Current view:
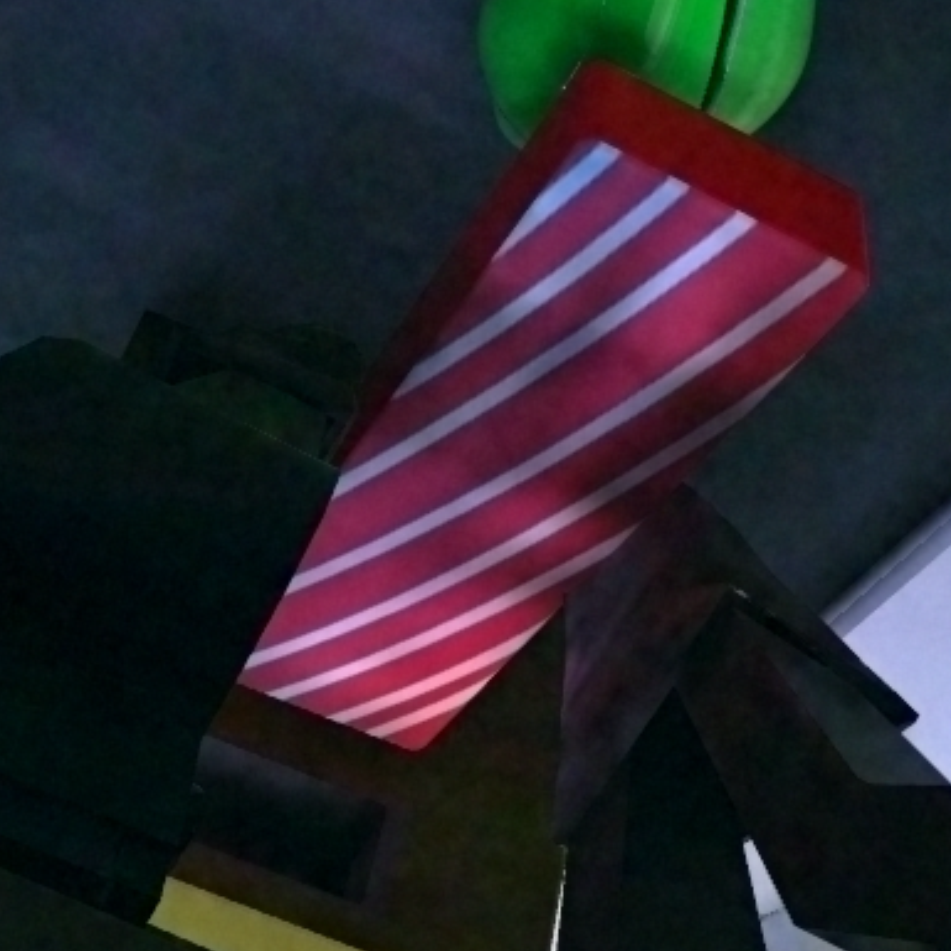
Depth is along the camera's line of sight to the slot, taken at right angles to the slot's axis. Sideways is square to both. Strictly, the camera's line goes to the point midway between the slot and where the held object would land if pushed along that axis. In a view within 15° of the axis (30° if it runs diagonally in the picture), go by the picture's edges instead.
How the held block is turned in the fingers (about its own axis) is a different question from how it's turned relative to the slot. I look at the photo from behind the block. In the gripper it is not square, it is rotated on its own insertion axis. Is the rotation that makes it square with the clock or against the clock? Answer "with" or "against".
with
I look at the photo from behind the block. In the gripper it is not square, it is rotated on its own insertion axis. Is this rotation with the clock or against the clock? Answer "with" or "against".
against
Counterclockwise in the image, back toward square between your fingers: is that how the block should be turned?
No
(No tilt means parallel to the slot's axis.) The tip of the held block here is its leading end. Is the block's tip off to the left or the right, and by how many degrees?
The left, 7.8°
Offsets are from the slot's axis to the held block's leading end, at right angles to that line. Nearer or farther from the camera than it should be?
farther
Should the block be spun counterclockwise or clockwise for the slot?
Clockwise
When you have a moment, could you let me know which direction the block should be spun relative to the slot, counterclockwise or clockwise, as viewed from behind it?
Clockwise
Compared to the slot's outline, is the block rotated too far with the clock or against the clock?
against
